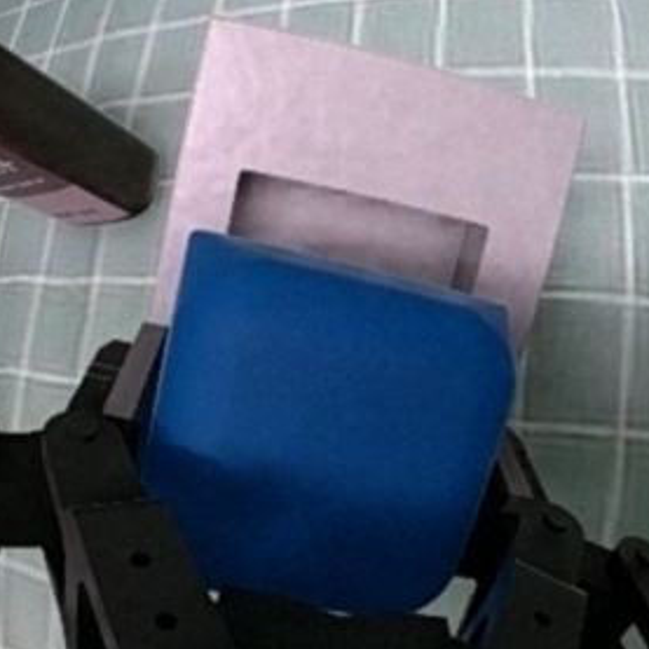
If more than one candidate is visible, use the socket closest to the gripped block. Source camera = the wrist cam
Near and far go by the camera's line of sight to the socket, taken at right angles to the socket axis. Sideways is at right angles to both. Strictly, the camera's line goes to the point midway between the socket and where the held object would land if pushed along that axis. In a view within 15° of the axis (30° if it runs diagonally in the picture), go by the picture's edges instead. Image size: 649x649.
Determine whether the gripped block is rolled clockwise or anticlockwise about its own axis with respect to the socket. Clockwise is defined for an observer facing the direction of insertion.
clockwise

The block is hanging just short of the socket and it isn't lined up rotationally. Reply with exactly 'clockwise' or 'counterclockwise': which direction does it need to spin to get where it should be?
counterclockwise

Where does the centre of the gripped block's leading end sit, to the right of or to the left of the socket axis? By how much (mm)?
left, 15.4 mm

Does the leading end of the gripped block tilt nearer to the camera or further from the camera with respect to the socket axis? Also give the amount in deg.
further, 8 degrees

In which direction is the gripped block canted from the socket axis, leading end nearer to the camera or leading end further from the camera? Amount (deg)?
further, 8 degrees

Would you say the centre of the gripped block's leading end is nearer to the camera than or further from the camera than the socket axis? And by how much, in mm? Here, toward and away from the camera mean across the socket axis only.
further, 5.5 mm

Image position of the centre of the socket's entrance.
x=340, y=321

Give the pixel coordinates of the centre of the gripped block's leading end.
x=301, y=386

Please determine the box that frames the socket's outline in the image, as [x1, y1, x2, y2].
[192, 168, 490, 453]

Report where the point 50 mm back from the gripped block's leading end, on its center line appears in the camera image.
x=326, y=452

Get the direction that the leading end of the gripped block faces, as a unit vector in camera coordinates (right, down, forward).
[-0.07, -0.20, 0.98]

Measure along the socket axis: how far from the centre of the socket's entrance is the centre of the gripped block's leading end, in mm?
18.7 mm

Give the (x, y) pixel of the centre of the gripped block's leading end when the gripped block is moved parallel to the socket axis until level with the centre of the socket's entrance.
x=295, y=361

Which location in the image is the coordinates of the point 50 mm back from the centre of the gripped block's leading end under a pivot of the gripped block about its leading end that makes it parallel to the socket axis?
x=329, y=488
